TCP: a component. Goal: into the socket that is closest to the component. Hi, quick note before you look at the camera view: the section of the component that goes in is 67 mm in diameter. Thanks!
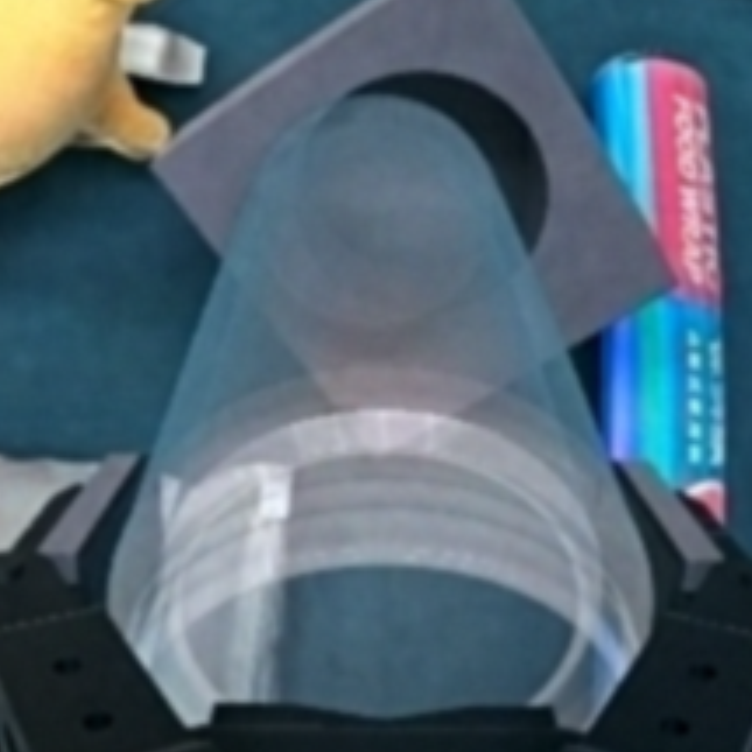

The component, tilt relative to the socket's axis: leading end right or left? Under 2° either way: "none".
none

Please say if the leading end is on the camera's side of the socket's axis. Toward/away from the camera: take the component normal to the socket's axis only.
No

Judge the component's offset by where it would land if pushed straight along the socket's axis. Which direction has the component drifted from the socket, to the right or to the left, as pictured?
It has drifted to the left.

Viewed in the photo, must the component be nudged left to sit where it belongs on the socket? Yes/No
No

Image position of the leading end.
[374, 212]

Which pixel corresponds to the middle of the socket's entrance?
[421, 197]

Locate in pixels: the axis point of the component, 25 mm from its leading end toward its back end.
[374, 242]

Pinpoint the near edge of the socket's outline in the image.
[414, 71]

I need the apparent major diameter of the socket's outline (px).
255

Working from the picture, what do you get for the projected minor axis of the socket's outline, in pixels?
242

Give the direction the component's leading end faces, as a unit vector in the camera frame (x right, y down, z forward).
[0.03, -0.51, 0.86]

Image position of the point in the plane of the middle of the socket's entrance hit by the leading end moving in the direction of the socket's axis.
[374, 208]

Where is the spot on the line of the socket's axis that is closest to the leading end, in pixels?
[422, 200]

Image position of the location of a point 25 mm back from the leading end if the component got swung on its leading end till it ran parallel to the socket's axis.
[373, 240]
